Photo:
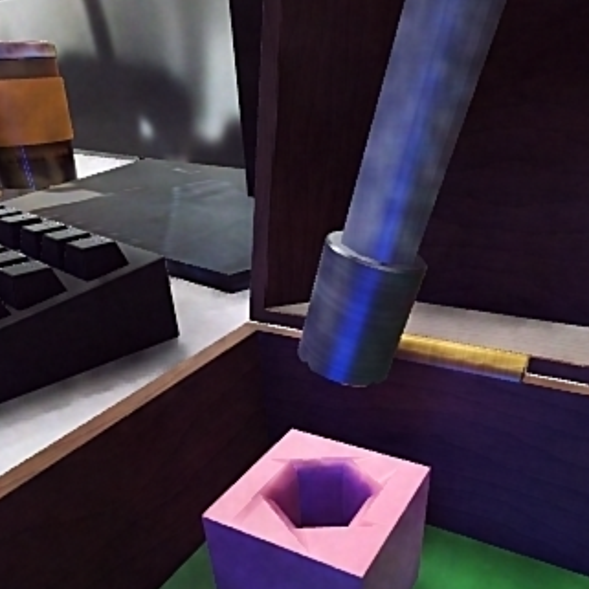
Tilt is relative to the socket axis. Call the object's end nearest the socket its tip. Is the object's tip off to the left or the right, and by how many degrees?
The left, 16°

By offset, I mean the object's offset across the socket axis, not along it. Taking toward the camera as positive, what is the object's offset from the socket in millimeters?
3.0 mm

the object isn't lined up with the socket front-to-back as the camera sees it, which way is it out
forward, toward the camera

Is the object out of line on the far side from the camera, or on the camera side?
On the camera side, 3.0 mm.

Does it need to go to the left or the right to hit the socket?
left

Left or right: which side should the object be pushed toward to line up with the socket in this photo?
left

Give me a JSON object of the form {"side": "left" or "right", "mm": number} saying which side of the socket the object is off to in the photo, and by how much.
{"side": "right", "mm": 3.3}
